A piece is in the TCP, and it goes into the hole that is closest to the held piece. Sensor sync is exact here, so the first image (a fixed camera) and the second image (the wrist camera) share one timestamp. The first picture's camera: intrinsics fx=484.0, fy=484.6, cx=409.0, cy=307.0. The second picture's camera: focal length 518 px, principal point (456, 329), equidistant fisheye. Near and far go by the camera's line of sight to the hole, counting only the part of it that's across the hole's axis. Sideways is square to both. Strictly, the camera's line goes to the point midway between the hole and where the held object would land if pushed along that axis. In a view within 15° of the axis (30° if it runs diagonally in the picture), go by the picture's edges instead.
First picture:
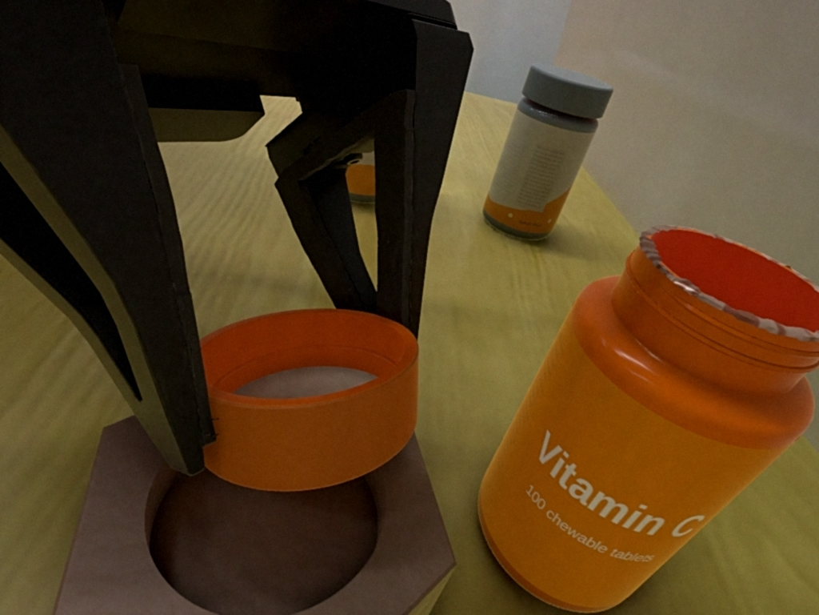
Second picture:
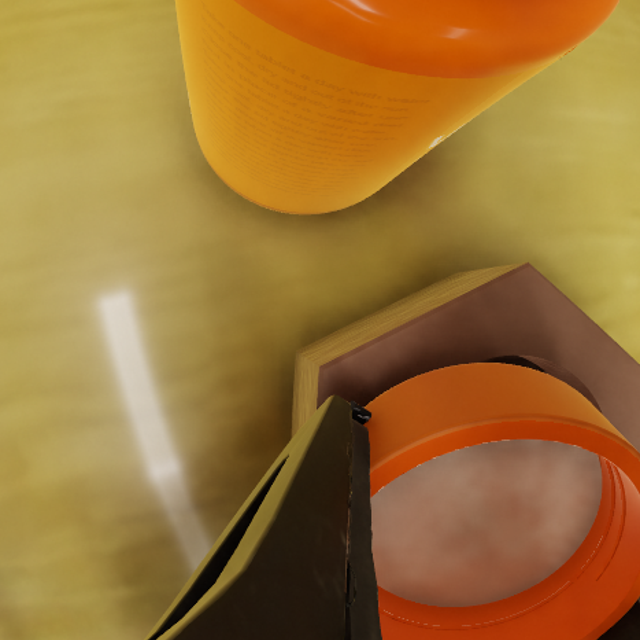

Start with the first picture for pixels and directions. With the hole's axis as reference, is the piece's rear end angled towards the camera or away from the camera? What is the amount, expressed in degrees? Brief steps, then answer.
Leading end at (309, 420)
10 mm back along its center line: (306, 381)
If it were straight, that would be at (314, 390)
The difference has a component of 10.0 px away from the camera
At about 3.32 px/mm, that's 10.0 / 3.32 = 3.0 mm
Its rear end leans asin(3.0 / 10) = 17° that way, so its leading end points towards the camera
=> Away, 17°

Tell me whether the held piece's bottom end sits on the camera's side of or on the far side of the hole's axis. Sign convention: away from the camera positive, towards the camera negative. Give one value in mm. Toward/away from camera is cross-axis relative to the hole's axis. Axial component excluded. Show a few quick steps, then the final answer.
The first picture: leading end at (309, 420), hole at (274, 491)
The second picture: leading end at (471, 503), hole at (509, 487)
Let g be the gap along the axis, d the offset away from the first picture's camera, and s the offset to the right in the first picture
s ≈ 5.9 mm
In the first picture it looks 15.6 mm out along the axis: 0.53 g + 0.85 d - 0.04 s = 15.6
In the second picture it looks -3.8 mm out along the axis: 0.58 g - 0.52 d - 0.62 s = -3.8
Solving: g = 10.6 mm, d = 12.0 mm
=> 12.0

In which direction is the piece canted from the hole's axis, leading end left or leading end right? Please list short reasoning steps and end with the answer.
Leading end at (309, 420)
10 mm back along its center line: (306, 381)
If it were straight, that would be at (314, 390)
The difference has a component of 8.3 px left
At about 4.58 px/mm, that's 8.3 / 4.58 = 1.8 mm
Its rear end leans asin(1.8 / 10) = 10° that way, so its leading end points right
=> Right

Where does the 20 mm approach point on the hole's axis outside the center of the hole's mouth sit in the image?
(279, 434)

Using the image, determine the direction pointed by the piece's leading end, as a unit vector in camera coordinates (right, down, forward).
[0.00, 0.94, 0.34]

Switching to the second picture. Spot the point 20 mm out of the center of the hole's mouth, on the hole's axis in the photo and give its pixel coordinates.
(571, 522)

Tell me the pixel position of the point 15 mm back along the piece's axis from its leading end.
(492, 565)

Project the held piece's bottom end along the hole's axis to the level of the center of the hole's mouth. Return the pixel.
(446, 484)

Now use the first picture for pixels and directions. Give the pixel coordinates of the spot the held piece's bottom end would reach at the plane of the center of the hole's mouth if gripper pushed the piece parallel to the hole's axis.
(305, 448)
